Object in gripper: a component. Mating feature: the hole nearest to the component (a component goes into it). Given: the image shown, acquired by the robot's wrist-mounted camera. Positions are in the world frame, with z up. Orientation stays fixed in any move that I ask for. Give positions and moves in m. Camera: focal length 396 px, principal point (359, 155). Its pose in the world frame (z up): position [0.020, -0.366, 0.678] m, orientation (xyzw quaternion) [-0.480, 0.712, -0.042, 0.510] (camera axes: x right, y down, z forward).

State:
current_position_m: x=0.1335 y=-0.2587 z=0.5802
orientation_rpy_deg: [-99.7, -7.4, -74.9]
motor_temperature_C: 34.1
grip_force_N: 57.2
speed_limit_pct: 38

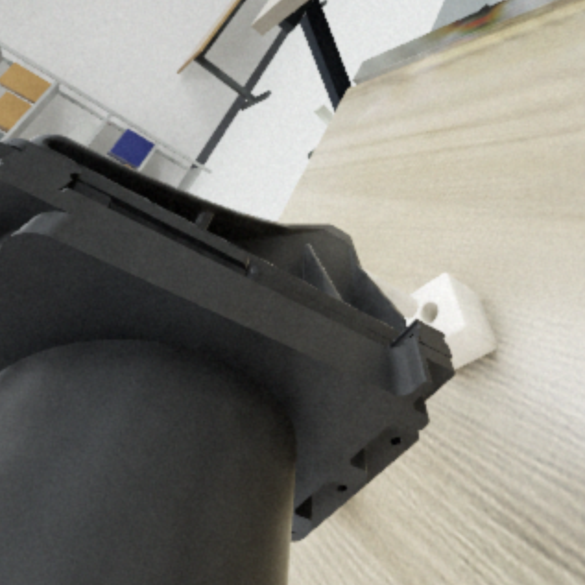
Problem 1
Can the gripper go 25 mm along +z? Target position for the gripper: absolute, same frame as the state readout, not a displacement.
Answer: x=0.1335 y=-0.2587 z=0.6052
